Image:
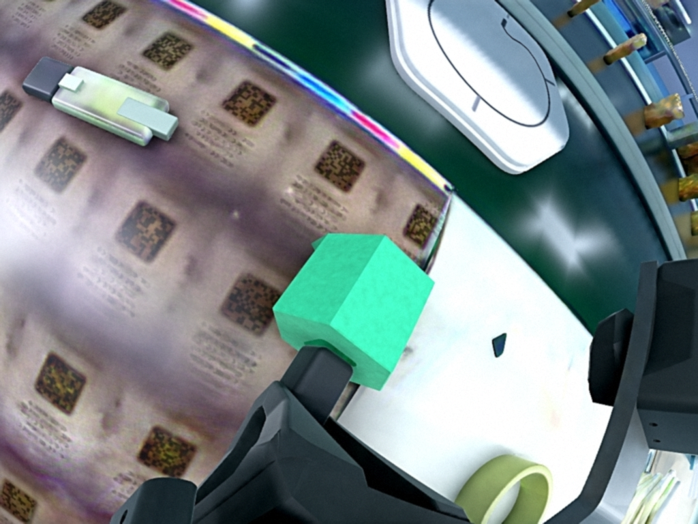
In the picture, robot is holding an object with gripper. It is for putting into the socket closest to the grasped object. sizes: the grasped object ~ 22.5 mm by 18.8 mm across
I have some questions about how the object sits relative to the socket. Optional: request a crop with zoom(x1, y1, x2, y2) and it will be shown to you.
zoom(290, 320, 390, 420)
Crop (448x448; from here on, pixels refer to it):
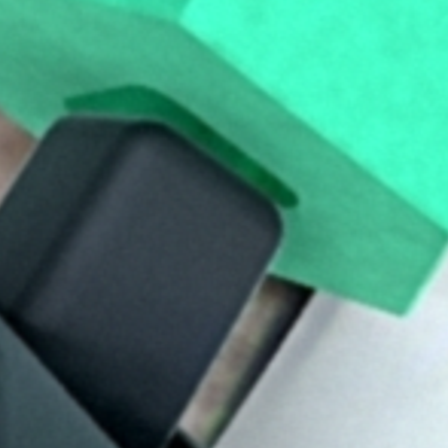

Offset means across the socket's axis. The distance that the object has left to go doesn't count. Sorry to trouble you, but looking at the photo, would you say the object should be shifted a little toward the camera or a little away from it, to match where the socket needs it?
away

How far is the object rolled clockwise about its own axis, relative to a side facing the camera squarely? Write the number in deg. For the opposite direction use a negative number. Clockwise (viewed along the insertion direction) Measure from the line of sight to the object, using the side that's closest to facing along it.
25

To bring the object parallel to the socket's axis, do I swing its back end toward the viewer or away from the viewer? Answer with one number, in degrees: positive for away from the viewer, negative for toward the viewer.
-5

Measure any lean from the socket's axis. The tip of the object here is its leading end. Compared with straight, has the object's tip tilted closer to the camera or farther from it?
Closer to the camera.

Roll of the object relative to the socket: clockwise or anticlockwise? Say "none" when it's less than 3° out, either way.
clockwise
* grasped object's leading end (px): x=179, y=154
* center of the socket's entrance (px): x=176, y=152
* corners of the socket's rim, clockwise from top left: x=50, y=101, x=150, y=80, x=316, y=206, x=198, y=212
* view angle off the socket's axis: 73°
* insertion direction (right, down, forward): [0.47, -0.71, 0.52]
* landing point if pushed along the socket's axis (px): x=186, y=143
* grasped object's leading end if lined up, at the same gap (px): x=170, y=163
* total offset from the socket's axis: 4 mm
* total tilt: 5°
